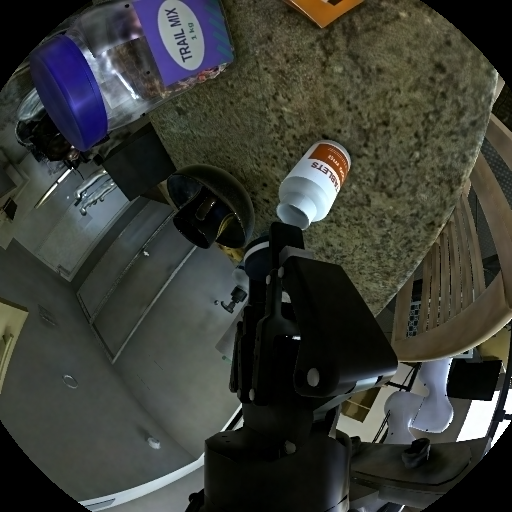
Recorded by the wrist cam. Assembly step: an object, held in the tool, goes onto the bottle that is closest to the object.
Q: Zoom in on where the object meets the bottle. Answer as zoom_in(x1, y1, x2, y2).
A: zoom_in(200, 150, 340, 290)
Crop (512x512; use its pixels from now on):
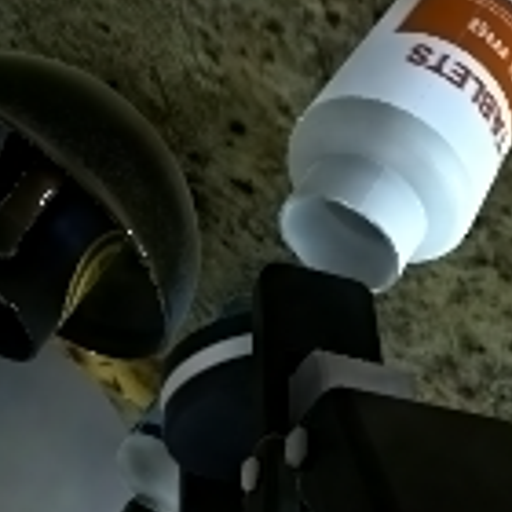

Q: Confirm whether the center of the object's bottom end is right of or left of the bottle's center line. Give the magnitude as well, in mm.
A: Right, 0.5 mm

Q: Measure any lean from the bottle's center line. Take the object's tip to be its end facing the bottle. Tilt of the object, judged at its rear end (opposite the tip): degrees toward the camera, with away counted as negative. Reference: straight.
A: 19°

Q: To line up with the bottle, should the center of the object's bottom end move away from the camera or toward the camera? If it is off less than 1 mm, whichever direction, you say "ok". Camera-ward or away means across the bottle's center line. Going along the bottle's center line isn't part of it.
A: Away

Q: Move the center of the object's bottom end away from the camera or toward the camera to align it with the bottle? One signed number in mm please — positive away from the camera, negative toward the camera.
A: 7.1

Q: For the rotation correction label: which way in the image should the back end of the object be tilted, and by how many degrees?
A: Left, 34°
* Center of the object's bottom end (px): (257, 373)
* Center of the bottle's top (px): (337, 245)
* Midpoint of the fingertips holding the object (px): (265, 352)
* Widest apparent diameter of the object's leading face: 199 px
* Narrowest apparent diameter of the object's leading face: 116 px
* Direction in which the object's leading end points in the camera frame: [-0.10, -0.82, 0.57]
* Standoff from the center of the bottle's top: 41.9 mm
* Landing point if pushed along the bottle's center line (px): (349, 231)
